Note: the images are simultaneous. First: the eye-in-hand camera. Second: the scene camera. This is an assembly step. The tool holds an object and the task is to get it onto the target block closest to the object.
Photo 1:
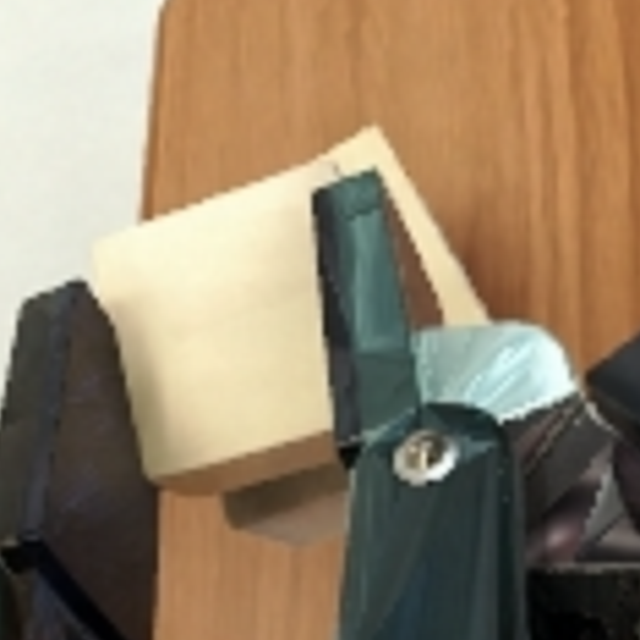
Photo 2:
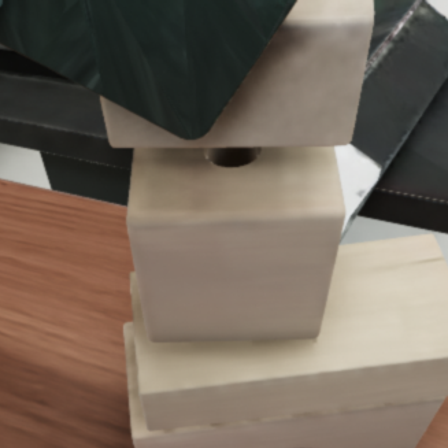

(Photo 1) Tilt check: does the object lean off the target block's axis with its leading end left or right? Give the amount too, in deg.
0 degrees
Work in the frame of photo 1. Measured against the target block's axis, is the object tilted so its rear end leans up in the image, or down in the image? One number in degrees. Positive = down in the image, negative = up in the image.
0
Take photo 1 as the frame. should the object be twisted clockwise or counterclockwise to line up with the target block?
counterclockwise
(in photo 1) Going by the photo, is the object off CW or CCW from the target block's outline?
It's off 4° CW.
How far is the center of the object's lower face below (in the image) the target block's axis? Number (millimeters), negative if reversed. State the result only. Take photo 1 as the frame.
-0.3
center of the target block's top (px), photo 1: [300, 375]
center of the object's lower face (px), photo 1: [275, 351]
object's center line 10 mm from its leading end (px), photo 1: [247, 329]
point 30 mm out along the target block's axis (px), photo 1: [214, 310]
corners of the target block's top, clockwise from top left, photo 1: [163, 310], [370, 221], [451, 445], [226, 531]
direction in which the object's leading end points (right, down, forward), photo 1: [0.41, 0.40, 0.82]
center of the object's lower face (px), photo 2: [234, 77]
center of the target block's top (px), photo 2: [232, 148]
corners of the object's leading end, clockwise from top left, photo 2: [141, 21], [342, 14], [352, 149], [109, 150]
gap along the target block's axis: 11.1 mm
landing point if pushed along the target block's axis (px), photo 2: [233, 150]
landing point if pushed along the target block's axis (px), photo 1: [303, 372]
